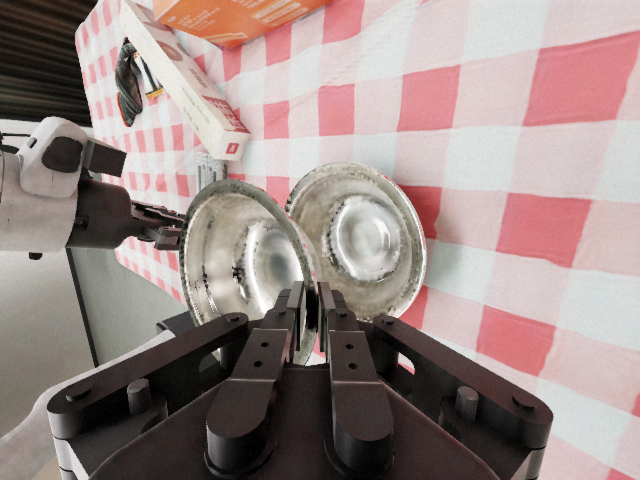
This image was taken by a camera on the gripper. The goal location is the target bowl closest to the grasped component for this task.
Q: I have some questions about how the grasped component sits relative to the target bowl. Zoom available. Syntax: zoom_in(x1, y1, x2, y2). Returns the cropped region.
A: zoom_in(160, 90, 450, 380)
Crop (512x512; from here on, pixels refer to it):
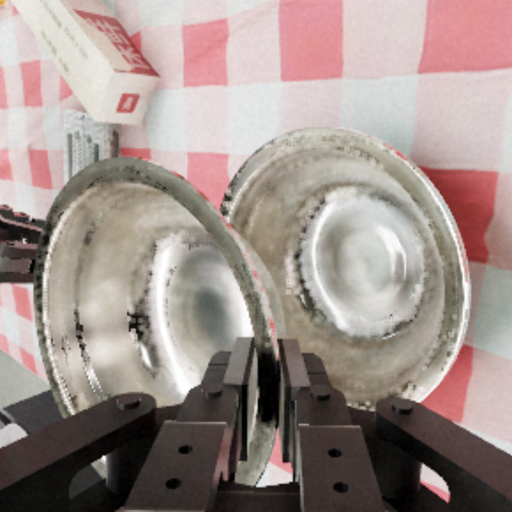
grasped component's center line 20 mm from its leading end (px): (178, 328)
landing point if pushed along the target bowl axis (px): (267, 296)
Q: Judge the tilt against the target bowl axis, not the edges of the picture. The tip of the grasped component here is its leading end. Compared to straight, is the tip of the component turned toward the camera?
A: No
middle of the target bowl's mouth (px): (316, 279)
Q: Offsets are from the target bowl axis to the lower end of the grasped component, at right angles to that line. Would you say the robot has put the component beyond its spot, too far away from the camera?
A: Yes
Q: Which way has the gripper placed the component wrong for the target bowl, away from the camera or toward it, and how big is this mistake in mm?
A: Away from the camera, 32.8 mm.
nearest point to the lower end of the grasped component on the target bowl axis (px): (263, 300)
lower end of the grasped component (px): (213, 316)
